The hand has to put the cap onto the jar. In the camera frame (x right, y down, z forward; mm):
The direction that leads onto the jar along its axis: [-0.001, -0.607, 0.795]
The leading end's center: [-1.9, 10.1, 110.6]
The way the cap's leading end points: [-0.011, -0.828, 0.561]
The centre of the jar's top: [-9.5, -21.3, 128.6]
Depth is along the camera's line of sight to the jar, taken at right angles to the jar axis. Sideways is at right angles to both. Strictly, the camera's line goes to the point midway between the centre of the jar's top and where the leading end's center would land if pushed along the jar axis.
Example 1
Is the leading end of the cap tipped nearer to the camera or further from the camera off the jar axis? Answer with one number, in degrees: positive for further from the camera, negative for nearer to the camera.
-18
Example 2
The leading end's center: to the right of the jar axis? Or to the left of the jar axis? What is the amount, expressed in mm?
right, 8.7 mm
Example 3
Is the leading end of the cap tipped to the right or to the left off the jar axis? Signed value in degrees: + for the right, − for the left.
-2
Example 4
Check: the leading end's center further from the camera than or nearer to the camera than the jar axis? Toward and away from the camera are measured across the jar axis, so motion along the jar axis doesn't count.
further
